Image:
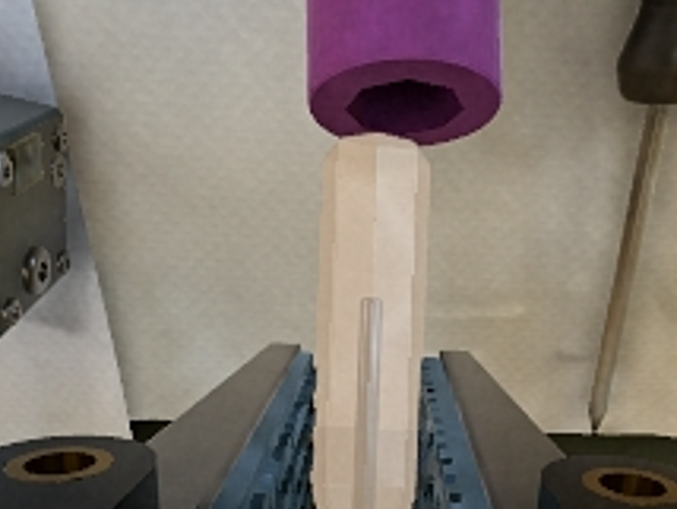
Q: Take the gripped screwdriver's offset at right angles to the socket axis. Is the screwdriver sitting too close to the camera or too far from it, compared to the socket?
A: Too close
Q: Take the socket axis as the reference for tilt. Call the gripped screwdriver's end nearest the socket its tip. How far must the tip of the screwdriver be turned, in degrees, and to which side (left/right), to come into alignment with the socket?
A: 3 degrees, left
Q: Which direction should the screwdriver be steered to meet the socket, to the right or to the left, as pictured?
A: It should be steered to the right.
